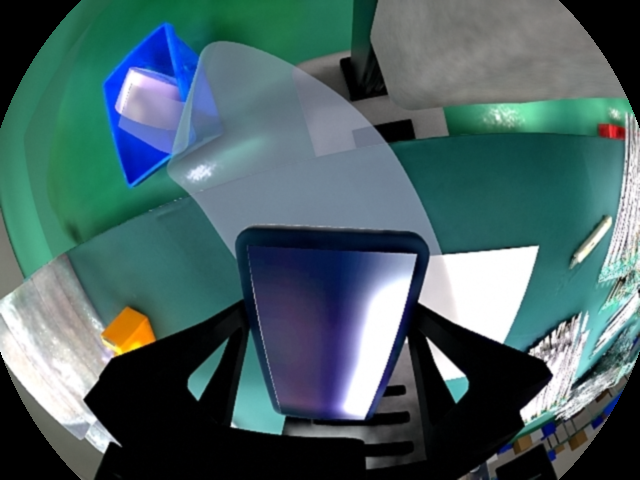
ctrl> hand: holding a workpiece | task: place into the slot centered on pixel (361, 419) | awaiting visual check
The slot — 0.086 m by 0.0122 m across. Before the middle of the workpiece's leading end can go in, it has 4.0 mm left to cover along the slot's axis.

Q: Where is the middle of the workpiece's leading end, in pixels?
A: [322, 416]
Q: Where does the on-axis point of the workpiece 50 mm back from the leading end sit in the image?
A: [324, 390]
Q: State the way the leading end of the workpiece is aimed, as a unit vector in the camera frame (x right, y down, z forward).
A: [-0.01, 0.91, 0.40]
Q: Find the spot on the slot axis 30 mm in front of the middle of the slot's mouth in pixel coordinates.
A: [363, 405]
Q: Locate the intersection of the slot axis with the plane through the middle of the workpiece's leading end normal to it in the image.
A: [361, 418]
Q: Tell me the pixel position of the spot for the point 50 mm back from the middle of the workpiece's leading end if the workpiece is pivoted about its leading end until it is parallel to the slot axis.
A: [318, 389]
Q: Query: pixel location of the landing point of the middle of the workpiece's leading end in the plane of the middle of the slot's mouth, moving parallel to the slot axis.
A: [323, 418]
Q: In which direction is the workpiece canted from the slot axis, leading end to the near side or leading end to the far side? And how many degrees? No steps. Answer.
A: far side, 1°
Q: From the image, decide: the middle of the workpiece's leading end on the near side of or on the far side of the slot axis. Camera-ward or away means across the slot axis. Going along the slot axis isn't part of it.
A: far side
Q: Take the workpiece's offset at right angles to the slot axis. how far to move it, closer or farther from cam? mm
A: closer, 2.8 mm
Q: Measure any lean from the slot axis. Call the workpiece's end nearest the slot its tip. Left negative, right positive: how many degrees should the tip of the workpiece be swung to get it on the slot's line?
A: 5°
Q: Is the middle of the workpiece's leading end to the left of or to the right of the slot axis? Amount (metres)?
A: left, 0.0325 m
